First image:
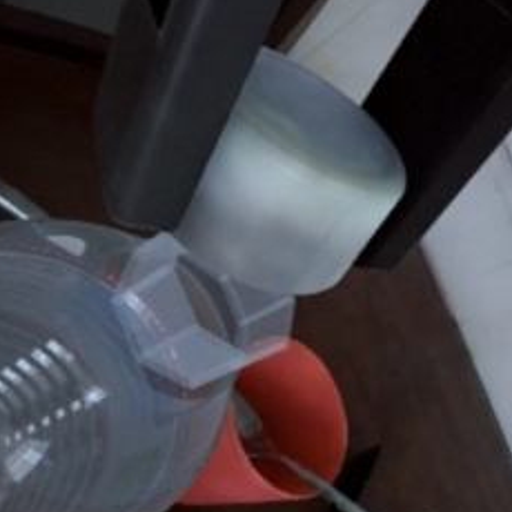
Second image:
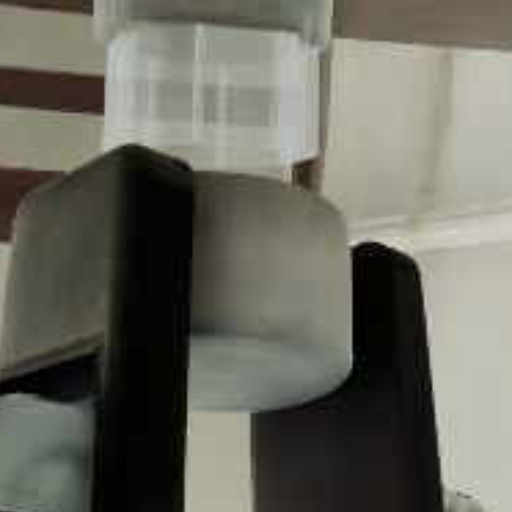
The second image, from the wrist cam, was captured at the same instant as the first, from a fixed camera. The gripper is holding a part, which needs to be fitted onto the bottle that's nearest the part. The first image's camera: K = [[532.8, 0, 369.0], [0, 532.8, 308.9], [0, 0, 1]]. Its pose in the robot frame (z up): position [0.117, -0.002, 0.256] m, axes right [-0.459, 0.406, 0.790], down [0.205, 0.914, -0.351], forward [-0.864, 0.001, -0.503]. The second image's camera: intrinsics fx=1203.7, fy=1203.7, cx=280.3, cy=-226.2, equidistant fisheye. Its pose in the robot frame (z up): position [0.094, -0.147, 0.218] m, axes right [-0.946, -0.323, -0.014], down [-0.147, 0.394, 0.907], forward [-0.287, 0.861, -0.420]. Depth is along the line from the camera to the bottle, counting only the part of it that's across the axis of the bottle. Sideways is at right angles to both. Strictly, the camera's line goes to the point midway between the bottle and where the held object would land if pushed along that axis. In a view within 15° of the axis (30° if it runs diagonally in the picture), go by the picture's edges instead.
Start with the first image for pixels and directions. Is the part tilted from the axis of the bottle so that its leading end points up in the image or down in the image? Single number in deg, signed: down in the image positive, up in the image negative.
21
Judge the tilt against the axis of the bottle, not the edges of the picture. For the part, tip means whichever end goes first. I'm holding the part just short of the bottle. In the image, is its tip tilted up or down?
Down
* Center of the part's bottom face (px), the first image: (252, 213)
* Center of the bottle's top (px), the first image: (238, 285)
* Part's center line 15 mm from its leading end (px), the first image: (305, 123)
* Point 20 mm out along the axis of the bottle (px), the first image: (340, 228)
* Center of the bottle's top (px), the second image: (208, 155)
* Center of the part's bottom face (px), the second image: (209, 232)
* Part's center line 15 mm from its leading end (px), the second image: (206, 363)
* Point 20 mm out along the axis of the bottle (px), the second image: (204, 327)
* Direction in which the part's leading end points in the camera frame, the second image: [-0.01, -0.69, 0.72]
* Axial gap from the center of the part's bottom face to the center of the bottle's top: 9.3 mm
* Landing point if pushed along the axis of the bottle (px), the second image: (211, 147)
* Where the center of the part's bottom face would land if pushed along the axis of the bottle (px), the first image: (209, 241)
